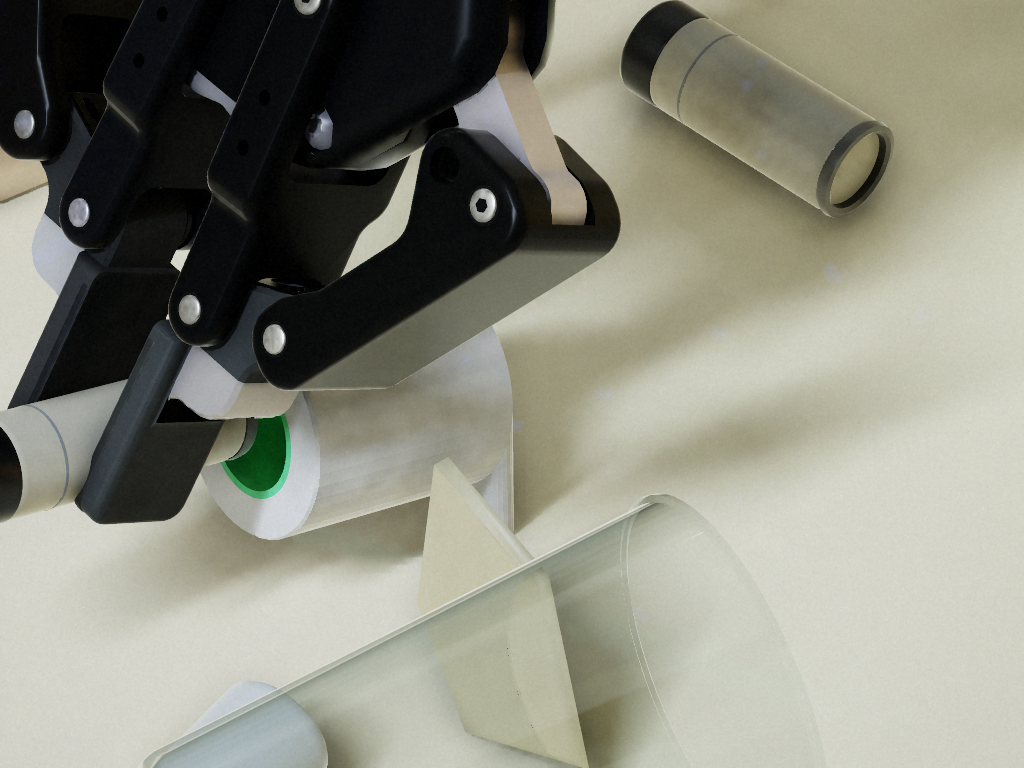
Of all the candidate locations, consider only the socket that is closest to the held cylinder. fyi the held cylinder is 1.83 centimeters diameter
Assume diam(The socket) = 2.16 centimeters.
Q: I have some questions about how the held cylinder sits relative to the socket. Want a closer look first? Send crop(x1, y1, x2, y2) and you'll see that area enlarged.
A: crop(0, 120, 510, 630)
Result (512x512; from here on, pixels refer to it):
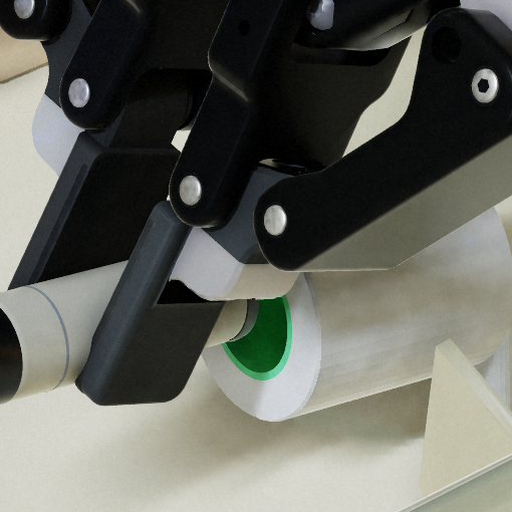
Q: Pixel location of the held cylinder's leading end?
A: (227, 288)
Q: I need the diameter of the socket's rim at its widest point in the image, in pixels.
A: 123
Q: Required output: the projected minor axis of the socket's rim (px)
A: 68
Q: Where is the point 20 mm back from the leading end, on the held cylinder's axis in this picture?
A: (137, 312)
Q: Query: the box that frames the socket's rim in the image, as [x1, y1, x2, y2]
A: [213, 252, 287, 372]
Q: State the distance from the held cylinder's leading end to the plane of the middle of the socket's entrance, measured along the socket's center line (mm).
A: 4.3
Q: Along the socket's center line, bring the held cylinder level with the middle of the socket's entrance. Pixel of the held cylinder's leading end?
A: (246, 283)
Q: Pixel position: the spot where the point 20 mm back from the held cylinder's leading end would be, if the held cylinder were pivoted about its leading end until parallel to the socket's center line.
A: (132, 312)
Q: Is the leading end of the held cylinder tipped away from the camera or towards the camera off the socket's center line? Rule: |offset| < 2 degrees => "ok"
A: away
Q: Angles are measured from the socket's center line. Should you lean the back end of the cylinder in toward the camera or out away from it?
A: away
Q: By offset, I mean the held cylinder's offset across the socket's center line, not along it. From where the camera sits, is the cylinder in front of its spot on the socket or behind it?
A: in front
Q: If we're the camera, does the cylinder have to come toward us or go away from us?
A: away from us
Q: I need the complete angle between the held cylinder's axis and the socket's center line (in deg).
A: 4
